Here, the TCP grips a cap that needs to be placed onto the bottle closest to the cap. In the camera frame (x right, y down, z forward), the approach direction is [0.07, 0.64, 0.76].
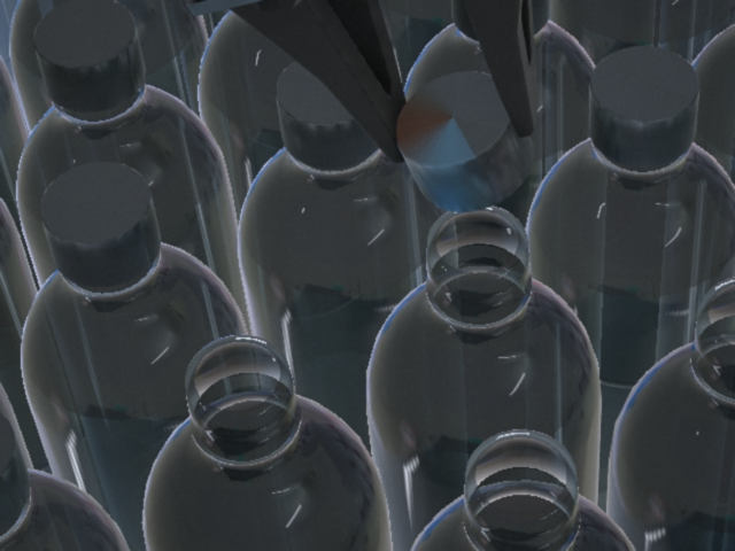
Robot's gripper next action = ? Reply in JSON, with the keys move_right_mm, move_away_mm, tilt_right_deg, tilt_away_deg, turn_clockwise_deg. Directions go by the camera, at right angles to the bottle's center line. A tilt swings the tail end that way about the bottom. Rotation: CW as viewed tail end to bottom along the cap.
{"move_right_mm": -0.3, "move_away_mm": 2.4, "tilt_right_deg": 16, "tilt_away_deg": 3, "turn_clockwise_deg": 0}

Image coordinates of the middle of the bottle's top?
(477, 241)

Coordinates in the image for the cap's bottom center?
(475, 163)

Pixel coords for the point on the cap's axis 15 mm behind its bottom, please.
(455, 122)

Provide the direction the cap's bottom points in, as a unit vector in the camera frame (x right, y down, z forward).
[0.33, 0.57, 0.75]

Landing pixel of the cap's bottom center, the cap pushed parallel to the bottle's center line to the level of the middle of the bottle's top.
(478, 248)
